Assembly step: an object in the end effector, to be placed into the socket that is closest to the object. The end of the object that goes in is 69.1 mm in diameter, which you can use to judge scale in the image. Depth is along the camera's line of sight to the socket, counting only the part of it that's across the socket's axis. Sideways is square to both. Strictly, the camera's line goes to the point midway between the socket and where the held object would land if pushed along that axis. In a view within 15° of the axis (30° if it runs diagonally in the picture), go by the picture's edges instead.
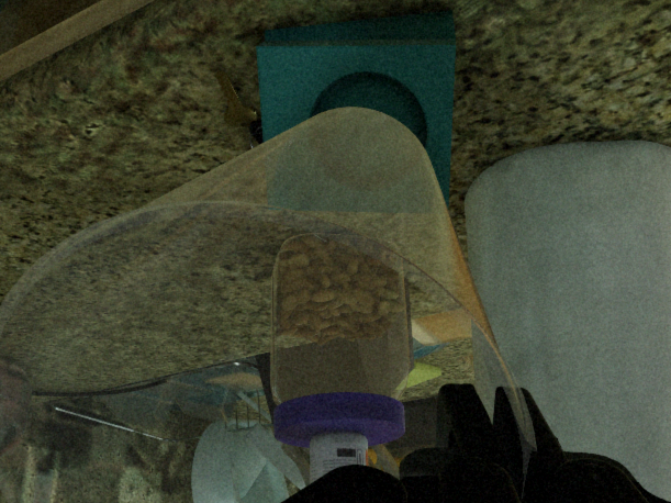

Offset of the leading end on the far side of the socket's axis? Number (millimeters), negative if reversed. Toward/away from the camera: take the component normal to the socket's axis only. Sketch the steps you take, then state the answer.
Leading end at (354, 183), socket at (366, 133)
Gap along the axis ≈ 122.6 mm
Pushed straight in, it lands at (381, 114)
Its miss has a component of 23.9 px to the near side
Scale that way ≈ 1.72 px/mm
Offset = 23.9 / 1.72 = 13.9 mm
Answer: -13.9
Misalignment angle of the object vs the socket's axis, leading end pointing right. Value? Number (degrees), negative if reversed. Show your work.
Leading end at (354, 183)
50 mm back along its center line: (338, 227)
If it were straight, that would be at (337, 228)
The difference has a component of 0.3 px right
At about 2.75 px/mm, that's 0.3 / 2.75 = 0.1 mm
Its rear end leans asin(0.1 / 50) = 0° that way
Answer: 0
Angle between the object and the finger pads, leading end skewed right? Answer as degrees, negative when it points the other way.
7
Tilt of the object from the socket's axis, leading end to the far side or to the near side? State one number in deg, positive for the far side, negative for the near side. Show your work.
Leading end at (354, 183)
50 mm back along its center line: (338, 227)
If it were straight, that would be at (337, 228)
The difference has a component of 1.4 px to the near side
At about 2.53 px/mm, that's 1.4 / 2.53 = 0.6 mm
Its rear end leans asin(0.6 / 50) = 1° that way, so its leading end points to the far side
Answer: 1
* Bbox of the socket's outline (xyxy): [307, 71, 427, 190]
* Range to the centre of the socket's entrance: 43.3 cm
